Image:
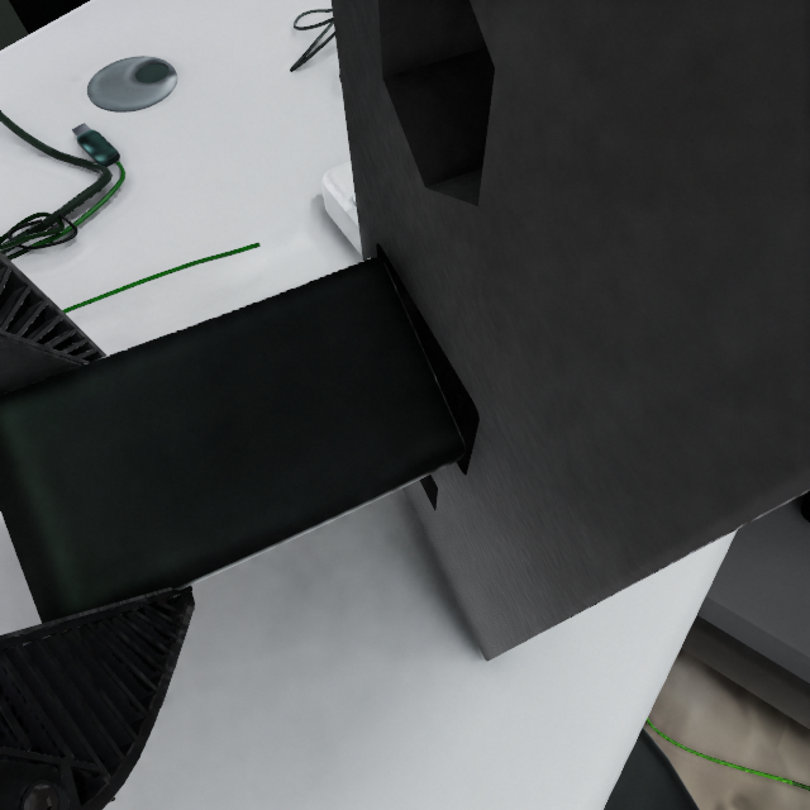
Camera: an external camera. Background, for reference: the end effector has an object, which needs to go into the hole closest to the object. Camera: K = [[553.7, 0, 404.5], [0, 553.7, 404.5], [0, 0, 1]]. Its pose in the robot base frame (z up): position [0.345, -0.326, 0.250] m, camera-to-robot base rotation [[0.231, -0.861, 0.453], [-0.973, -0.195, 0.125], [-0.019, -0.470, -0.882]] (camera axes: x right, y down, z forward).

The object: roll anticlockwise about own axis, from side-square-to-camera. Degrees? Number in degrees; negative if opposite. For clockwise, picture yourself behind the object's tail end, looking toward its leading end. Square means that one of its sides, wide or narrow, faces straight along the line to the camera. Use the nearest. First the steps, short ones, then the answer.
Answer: Across its leading end, its midline runs from (377, 280) to (456, 455)
Square to the camera, that would run from (379, 275) to (452, 455)
So it's rolled about 8° anticlockwise
=> 8

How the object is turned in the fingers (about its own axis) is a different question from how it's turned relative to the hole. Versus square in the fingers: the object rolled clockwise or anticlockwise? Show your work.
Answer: Across its leading end, its midline runs from (377, 280) to (456, 455)
Square in the fingers, that would run from (376, 285) to (458, 453)
So it's rolled about 8° clockwise
=> Clockwise

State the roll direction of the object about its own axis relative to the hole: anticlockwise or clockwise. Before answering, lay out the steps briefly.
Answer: Across its leading end, its midline runs from (377, 280) to (456, 455)
Matched to the hole, that would run from (377, 297) to (461, 446)
So it's rolled about 21° clockwise
=> Clockwise

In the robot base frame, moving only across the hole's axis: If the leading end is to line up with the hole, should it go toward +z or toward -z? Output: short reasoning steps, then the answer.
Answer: Move toward the bottom of the picture ≈ -0.2 mm, along [-0.68, -0.54, -0.49]
Move further from the camera ≈ -3.0 mm, along [0.39, 0.30, -0.87]
z: -0.2 × -0.49 + -3.0 × -0.87 = 2.7 mm
=> +z

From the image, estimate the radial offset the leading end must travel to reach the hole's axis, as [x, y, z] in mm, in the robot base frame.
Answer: [-1.0, -0.8, 2.7]

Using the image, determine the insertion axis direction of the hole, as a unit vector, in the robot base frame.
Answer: [0.62, -0.79, 0.00]

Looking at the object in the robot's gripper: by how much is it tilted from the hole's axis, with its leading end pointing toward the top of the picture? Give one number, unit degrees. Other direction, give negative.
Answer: 0

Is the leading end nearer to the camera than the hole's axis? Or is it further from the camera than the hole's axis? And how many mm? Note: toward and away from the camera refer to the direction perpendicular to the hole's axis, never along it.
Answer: 3.0 mm further

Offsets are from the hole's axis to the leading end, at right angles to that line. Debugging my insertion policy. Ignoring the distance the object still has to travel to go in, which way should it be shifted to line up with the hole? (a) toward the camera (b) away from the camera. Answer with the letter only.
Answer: a

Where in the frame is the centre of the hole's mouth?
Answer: (422, 363)

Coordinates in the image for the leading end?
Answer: (416, 366)

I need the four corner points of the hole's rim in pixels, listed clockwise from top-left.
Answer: (375, 237), (480, 414), (466, 479), (383, 329)

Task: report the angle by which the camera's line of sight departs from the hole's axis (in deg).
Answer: 76

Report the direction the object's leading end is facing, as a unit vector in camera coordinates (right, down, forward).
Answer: [0.91, -0.38, 0.18]

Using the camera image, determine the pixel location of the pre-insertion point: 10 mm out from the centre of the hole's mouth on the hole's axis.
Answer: (384, 378)

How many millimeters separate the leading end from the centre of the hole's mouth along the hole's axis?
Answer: 1.1 mm

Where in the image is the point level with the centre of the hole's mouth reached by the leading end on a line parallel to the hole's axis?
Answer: (420, 364)

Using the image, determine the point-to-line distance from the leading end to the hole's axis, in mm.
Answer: 3.0
